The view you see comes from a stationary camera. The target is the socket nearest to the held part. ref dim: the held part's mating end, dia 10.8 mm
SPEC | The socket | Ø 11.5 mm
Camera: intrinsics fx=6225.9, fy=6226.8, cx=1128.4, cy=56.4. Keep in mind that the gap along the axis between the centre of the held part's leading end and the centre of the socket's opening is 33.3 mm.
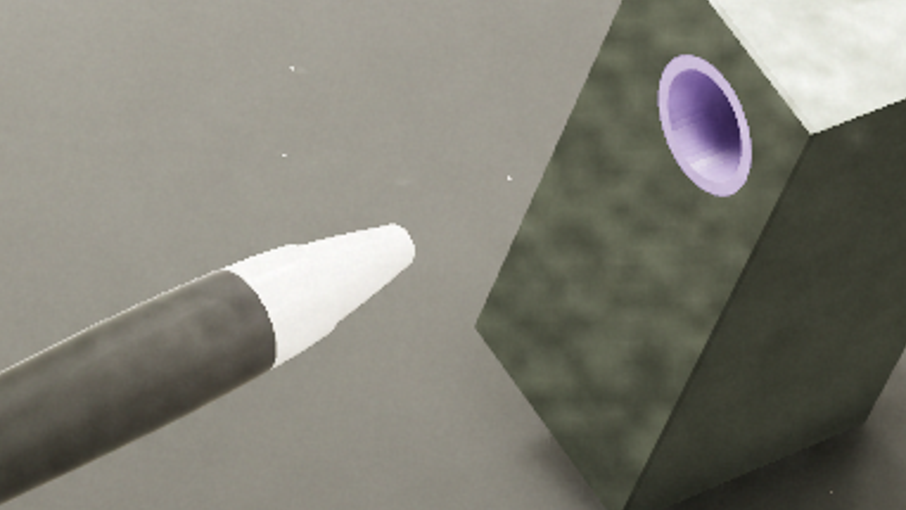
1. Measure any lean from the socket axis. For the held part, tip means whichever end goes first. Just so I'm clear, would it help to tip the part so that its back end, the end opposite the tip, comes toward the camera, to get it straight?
Yes

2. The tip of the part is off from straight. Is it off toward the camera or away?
toward

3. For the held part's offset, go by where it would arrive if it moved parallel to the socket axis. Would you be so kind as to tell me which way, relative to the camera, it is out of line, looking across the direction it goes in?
Away from the camera

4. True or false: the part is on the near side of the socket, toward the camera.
False

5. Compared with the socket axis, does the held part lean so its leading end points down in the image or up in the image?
up

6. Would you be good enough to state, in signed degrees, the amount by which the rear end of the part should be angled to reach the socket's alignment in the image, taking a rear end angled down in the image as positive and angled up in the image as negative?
-5°

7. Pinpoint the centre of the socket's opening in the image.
[704, 125]

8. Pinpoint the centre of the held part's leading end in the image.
[402, 243]

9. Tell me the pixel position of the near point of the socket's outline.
[735, 113]

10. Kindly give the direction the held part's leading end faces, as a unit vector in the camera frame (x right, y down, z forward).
[0.73, -0.37, 0.58]

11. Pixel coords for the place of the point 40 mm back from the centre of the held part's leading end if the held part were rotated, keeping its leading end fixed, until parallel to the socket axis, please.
[45, 379]

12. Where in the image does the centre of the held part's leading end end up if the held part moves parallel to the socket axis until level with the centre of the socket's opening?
[679, 137]
